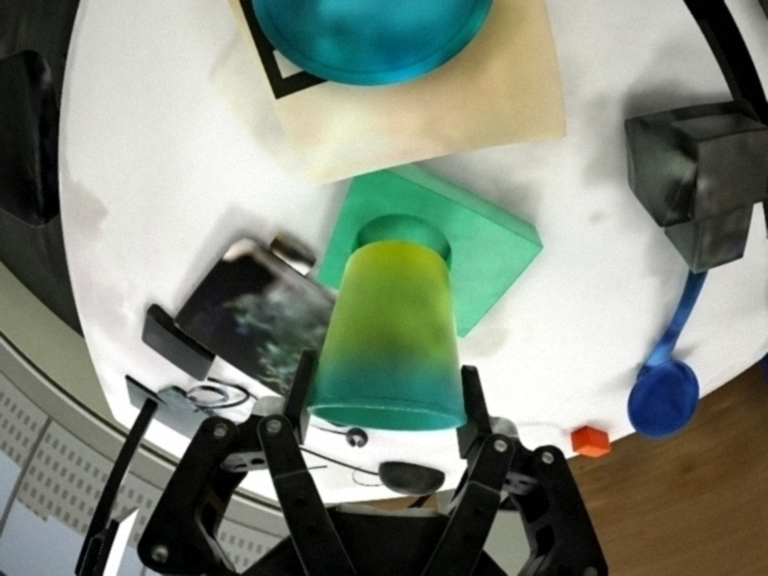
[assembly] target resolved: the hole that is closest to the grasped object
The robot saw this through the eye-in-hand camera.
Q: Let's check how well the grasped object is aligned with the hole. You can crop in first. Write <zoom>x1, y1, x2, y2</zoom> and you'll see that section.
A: <zoom>190, 120, 560, 490</zoom>
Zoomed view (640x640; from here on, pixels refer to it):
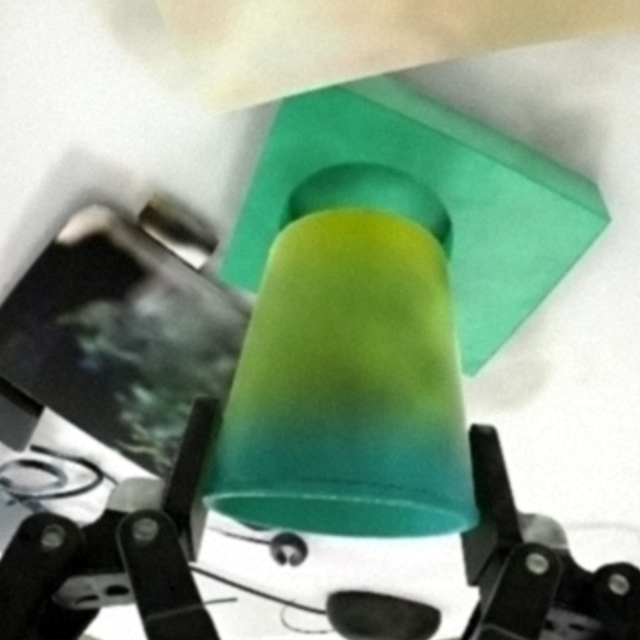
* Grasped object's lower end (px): [358, 259]
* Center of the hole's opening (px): [365, 238]
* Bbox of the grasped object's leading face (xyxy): [272, 204, 445, 303]
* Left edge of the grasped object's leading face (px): [272, 251]
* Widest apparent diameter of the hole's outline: 175 px
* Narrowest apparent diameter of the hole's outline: 139 px
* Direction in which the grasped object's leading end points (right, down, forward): [0.08, -0.85, 0.51]
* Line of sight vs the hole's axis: 37°
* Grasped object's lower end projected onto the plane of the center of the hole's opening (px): [365, 220]
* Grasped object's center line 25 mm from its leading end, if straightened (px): [347, 319]
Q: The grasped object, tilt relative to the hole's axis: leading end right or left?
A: Left
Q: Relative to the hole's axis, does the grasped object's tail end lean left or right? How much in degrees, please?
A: Right, 5°
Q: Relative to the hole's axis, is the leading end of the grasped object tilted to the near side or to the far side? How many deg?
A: Near side, 16°
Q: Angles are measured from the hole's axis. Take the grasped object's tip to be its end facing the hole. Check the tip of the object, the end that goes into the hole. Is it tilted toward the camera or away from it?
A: Toward the camera
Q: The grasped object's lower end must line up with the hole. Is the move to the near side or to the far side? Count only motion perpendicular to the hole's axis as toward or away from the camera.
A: Far side
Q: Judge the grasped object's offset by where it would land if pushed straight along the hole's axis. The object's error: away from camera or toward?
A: Toward the camera.
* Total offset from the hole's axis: 7 mm
